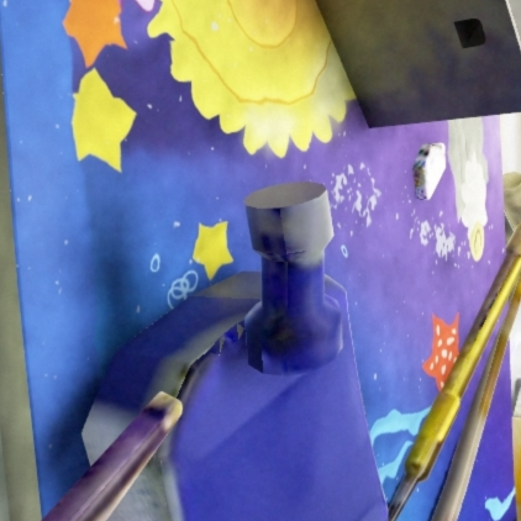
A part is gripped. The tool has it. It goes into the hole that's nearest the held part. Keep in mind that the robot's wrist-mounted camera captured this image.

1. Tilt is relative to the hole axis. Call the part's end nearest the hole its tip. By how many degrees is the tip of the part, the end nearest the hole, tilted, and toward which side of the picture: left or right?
2° to the right

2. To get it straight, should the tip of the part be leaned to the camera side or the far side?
Lean it 3° to the far side.

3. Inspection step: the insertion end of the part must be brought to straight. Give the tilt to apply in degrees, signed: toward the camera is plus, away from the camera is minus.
-3°

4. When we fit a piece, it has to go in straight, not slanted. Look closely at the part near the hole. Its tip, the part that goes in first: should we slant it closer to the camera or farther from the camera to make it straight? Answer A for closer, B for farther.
B

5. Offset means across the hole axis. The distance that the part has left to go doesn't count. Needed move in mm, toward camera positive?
4.7 mm

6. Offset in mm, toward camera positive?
-4.7 mm

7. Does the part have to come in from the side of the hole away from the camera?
Yes

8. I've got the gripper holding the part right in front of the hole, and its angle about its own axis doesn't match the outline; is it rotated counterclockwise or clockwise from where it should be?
It's rotated 16° clockwise from where it should be.

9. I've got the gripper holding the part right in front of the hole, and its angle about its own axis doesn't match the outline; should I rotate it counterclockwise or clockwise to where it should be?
Rotate it 16° counterclockwise.

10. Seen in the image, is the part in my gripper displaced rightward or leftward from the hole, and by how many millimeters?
Leftward, 3.6 mm

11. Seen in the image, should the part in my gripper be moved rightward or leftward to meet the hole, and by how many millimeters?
Rightward, 3.6 mm

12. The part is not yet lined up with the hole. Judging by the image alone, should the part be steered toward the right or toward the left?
Toward the right
